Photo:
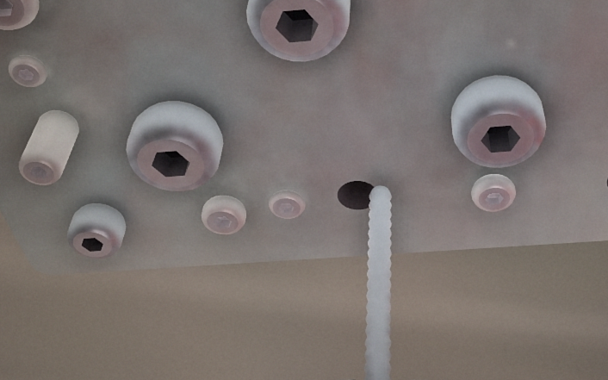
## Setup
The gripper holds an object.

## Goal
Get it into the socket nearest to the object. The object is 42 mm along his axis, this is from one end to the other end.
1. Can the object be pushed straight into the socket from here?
No. Move the object 3.4 mm left and 2.4 mm to the far side. Then slide it straight in.

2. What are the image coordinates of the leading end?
[380, 192]

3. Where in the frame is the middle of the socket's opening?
[357, 195]

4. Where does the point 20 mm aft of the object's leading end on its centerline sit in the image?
[378, 299]

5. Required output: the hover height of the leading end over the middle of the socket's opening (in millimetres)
1.6

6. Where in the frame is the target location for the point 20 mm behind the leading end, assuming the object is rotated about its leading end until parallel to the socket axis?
[379, 301]

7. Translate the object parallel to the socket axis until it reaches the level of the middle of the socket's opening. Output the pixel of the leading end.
[380, 184]
